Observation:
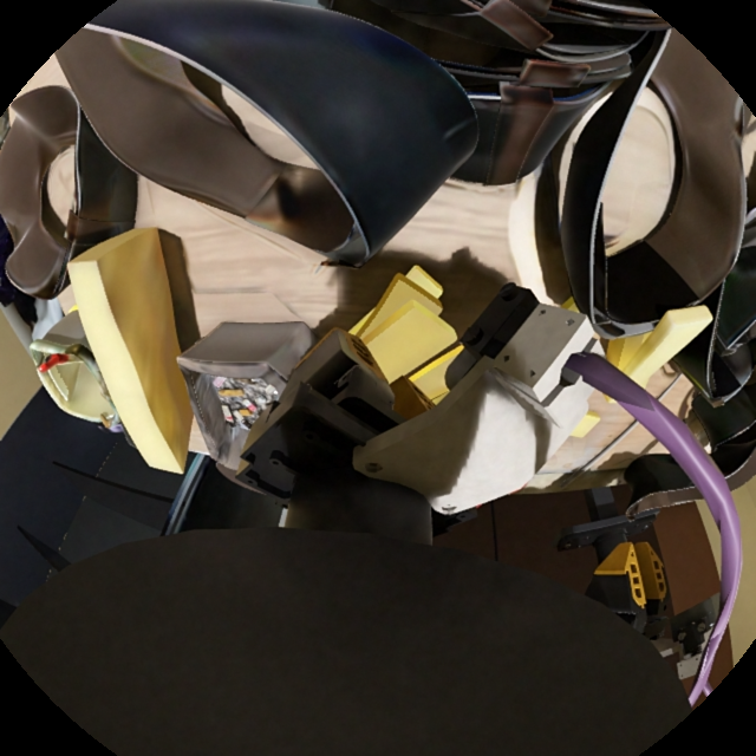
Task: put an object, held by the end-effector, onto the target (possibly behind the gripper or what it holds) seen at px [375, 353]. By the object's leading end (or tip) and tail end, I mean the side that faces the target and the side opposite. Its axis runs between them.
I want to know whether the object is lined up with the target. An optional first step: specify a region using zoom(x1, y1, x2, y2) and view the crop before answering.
zoom(270, 250, 520, 500)
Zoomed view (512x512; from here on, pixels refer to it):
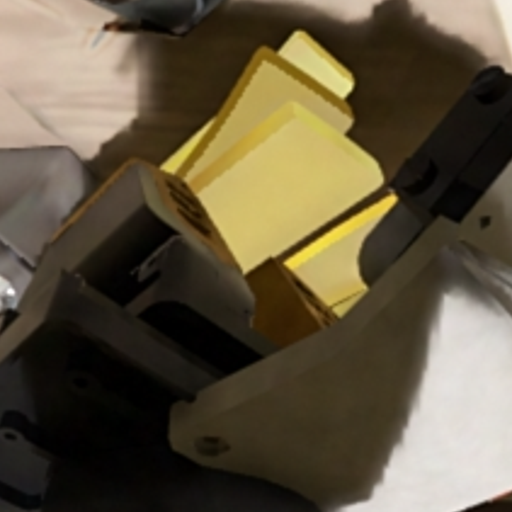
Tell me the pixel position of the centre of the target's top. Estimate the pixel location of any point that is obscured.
(216, 211)
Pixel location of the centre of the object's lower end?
(215, 221)
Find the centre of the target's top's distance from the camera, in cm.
19.4 cm
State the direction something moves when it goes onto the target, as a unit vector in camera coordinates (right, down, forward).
[0.10, -0.66, 0.75]
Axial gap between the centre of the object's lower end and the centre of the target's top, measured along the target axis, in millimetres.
1 mm
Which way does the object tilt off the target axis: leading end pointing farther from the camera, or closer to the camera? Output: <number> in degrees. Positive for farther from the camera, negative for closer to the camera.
-1
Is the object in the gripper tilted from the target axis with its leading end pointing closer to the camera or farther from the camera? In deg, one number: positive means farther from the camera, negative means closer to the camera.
-1
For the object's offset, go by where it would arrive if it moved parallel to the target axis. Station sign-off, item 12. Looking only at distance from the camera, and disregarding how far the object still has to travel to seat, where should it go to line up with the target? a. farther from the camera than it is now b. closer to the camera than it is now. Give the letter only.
b
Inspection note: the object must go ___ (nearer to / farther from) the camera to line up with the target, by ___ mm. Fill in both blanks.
Nearer to, 3 mm
